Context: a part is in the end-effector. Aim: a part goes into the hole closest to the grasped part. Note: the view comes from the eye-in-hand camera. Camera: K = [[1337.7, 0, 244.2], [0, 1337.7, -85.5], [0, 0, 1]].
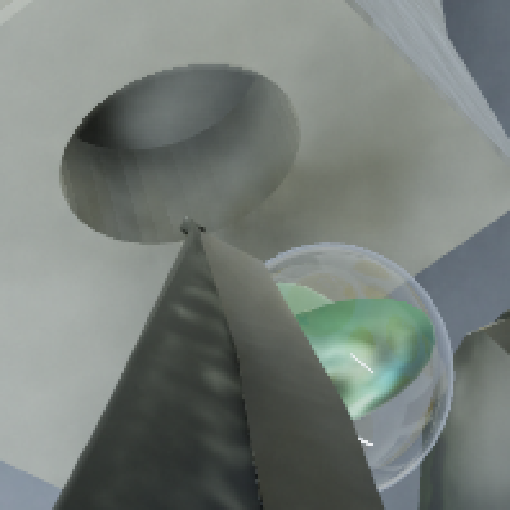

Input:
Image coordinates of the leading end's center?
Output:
(295, 269)
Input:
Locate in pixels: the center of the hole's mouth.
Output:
(182, 158)
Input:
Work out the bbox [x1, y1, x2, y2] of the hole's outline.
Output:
[59, 64, 300, 243]
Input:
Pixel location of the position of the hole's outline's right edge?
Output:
(298, 116)
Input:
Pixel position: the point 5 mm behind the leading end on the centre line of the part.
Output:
(320, 338)
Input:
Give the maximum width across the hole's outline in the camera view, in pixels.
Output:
248
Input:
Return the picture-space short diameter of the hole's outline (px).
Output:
169
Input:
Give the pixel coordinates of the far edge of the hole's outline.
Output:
(211, 233)
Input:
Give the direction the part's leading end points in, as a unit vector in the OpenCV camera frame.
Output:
[-0.26, -0.62, 0.74]
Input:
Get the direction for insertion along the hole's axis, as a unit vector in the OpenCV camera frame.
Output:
[-0.26, -0.57, 0.78]
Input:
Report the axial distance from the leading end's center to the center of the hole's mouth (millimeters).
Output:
4.6
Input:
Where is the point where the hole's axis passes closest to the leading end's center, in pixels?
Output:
(200, 214)
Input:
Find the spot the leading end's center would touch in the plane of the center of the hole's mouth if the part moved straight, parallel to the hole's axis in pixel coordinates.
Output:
(274, 214)
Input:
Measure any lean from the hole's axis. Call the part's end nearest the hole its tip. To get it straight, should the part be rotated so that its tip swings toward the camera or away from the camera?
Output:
Away from the camera
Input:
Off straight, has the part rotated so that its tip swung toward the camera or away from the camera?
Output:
Toward the camera
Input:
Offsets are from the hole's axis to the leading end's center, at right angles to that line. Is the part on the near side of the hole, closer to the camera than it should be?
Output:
No
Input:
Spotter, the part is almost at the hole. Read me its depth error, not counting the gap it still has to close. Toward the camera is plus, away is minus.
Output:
-7.9 mm
